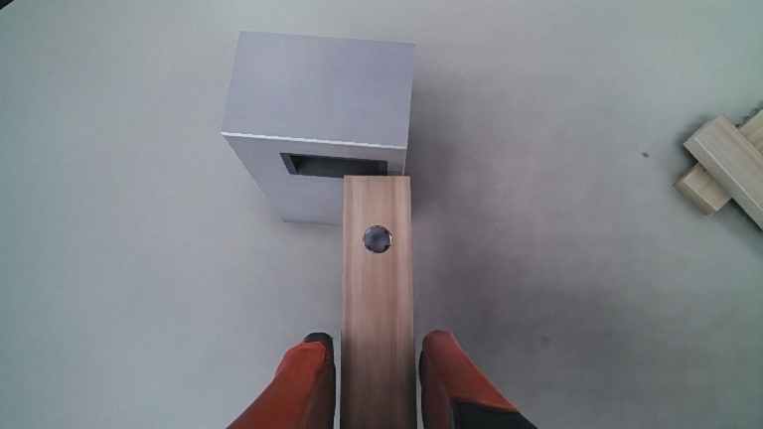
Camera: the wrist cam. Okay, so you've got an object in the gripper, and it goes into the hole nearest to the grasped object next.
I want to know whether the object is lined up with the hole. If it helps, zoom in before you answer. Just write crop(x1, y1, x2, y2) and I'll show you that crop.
crop(220, 89, 560, 429)
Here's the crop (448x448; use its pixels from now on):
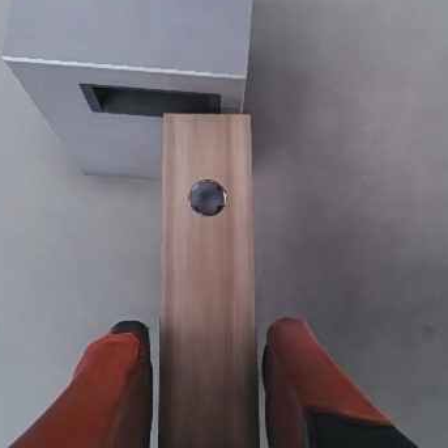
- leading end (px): [206, 119]
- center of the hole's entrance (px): [152, 103]
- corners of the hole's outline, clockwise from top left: [91, 86], [208, 95], [208, 118], [102, 110]
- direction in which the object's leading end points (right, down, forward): [-0.01, -0.95, 0.30]
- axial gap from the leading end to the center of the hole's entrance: 2.9 mm
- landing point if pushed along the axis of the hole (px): [207, 107]
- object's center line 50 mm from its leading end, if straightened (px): [183, 367]

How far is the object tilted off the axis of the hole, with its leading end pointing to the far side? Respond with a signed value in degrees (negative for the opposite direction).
1

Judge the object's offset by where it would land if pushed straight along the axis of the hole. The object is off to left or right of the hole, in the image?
Right

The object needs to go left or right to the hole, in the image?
Left

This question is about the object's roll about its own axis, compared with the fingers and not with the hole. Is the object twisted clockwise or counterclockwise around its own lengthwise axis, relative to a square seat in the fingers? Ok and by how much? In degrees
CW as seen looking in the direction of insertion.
clockwise, 2°

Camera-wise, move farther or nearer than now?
Farther

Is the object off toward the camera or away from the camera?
toward the camera
